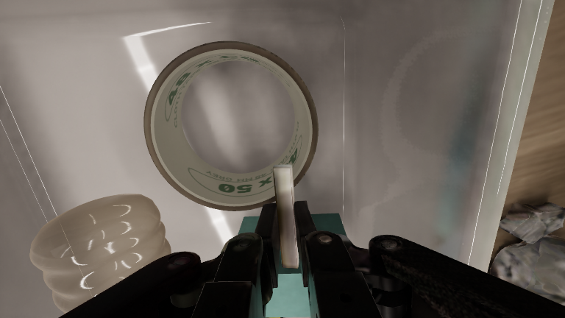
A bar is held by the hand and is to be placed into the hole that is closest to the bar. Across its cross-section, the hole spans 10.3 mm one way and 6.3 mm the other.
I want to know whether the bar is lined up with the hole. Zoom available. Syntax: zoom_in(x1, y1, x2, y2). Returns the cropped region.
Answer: zoom_in(230, 190, 330, 290)
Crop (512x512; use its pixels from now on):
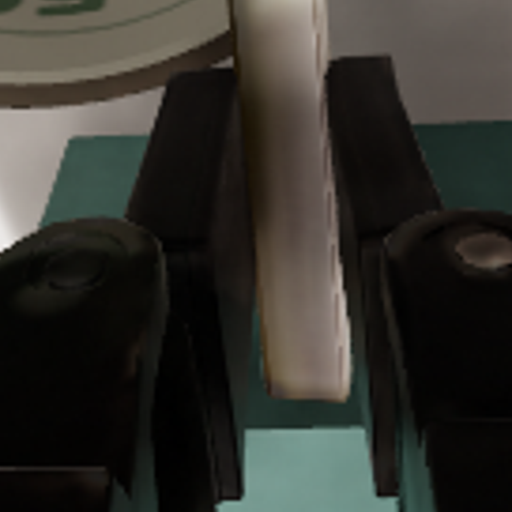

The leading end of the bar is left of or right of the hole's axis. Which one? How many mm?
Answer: 0.1 mm right

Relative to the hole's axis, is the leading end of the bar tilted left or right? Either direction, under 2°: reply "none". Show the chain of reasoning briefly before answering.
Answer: Leading end at (309, 385)
30 mm back along its center line: (289, 148)
If it were straight, that would be at (292, 146)
The difference has a component of 3.4 px left
At about 9.97 px/mm, that's 3.4 / 9.97 = 0.3 mm
Its back end leans asin(0.3 / 30) = 1° that way, so its leading end points right
Final answer: none

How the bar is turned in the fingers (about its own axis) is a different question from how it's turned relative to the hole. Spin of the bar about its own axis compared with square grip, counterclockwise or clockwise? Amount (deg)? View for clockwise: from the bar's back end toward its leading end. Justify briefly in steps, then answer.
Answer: Across its leading end, its midline runs from (268, 382) to (350, 387)
Square in the fingers, that would run from (267, 387) to (350, 382)
So it's rolled about 8° clockwise
Final answer: 8° clockwise

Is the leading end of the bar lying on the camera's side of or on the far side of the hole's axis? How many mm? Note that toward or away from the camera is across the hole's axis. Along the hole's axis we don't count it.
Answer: 6.1 mm to the camera's side

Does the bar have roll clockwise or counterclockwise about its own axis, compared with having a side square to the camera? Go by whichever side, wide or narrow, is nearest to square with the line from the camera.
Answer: clockwise

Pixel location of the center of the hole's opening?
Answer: (306, 361)

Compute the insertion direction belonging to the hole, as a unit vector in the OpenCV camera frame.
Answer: [0.07, 0.94, 0.32]

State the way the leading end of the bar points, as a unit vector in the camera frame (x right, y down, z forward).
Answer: [0.08, 0.94, 0.33]

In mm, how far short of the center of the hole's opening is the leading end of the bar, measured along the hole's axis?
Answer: 2.4 mm

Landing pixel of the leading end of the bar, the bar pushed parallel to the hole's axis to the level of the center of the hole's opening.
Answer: (310, 402)

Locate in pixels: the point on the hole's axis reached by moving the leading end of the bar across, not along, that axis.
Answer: (305, 344)

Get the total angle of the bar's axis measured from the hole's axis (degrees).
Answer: 1
